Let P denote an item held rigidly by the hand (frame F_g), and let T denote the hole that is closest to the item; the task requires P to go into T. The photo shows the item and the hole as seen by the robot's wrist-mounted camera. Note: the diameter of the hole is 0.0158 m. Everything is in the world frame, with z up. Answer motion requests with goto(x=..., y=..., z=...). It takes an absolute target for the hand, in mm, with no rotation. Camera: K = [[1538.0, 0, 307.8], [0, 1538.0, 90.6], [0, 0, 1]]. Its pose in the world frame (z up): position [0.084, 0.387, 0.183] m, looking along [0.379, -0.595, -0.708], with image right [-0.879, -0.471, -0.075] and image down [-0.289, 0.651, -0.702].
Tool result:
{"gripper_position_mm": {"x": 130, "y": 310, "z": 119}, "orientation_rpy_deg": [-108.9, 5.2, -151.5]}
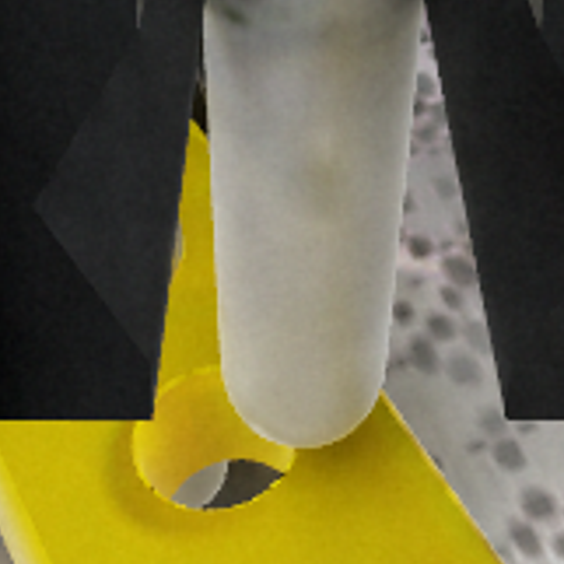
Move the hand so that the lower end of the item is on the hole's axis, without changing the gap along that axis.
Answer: goto(x=137, y=315, z=119)

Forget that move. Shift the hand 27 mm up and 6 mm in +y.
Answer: goto(x=130, y=316, z=146)
